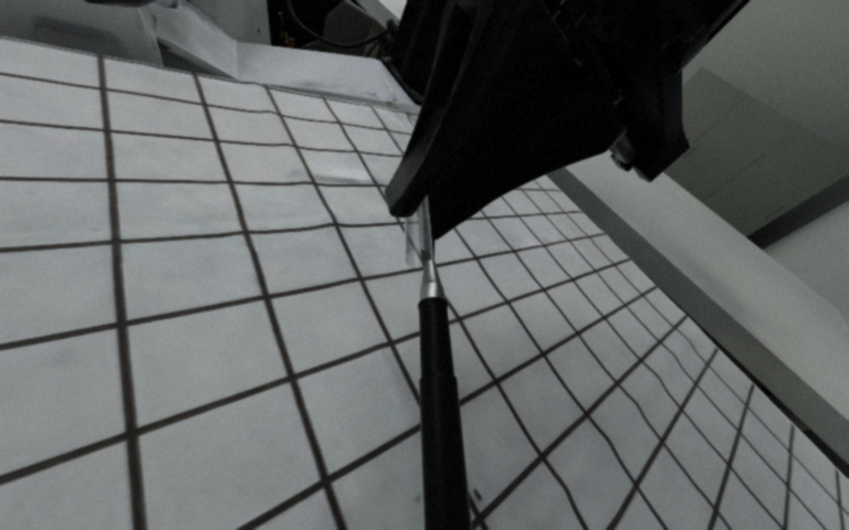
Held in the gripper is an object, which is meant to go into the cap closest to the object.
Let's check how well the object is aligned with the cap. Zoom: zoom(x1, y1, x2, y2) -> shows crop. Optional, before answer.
zoom(350, 160, 500, 310)
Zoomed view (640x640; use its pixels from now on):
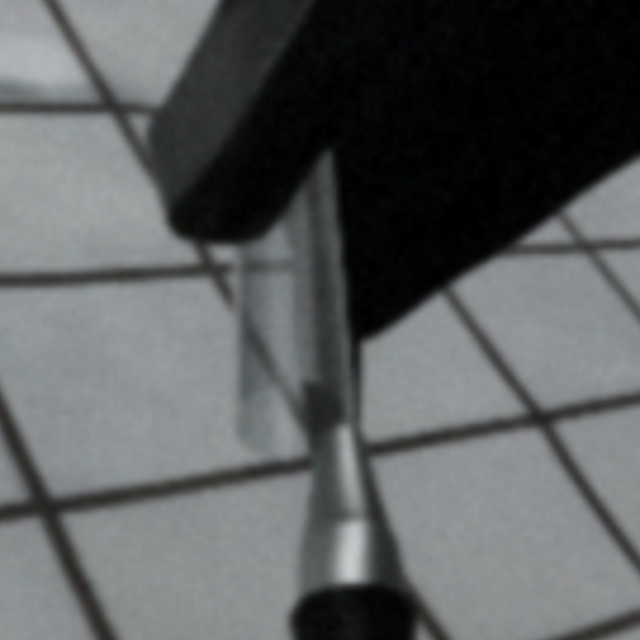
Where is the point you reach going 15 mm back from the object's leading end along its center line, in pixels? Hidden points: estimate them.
[352, 611]
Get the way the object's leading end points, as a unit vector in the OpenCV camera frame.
[-0.04, -0.79, 0.62]
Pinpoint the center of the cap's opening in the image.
[295, 422]
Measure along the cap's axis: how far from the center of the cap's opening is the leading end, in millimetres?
6.8 mm
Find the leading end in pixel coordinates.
[340, 438]
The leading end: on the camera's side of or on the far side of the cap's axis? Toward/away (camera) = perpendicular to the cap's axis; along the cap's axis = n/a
camera's side
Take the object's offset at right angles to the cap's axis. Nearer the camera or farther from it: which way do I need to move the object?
Farther from it.
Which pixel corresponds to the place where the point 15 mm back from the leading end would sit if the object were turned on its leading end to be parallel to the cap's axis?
[353, 602]
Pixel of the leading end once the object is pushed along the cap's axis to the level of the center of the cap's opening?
[335, 374]
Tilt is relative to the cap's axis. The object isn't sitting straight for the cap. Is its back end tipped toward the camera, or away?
Away
